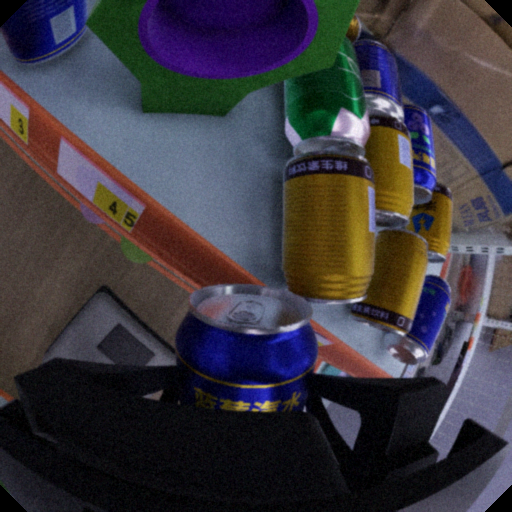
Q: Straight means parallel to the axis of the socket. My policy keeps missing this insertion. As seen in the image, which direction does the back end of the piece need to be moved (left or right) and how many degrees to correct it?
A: Right, 10 degrees

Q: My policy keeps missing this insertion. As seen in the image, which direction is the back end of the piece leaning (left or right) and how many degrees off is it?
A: Left, 10 degrees

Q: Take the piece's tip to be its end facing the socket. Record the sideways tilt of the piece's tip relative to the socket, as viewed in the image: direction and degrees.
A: Right, 10°

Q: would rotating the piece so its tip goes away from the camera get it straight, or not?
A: yes

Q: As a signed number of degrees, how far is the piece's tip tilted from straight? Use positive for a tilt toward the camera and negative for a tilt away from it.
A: +3°

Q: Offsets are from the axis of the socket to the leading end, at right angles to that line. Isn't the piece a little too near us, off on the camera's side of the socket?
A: No

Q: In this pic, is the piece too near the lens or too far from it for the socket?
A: Too far

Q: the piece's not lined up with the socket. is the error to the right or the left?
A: to the right

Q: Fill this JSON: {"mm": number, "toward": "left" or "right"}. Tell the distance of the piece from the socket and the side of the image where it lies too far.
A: {"mm": 0.9, "toward": "right"}

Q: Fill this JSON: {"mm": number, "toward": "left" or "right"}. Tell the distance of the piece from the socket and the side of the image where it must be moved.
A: {"mm": 0.9, "toward": "left"}
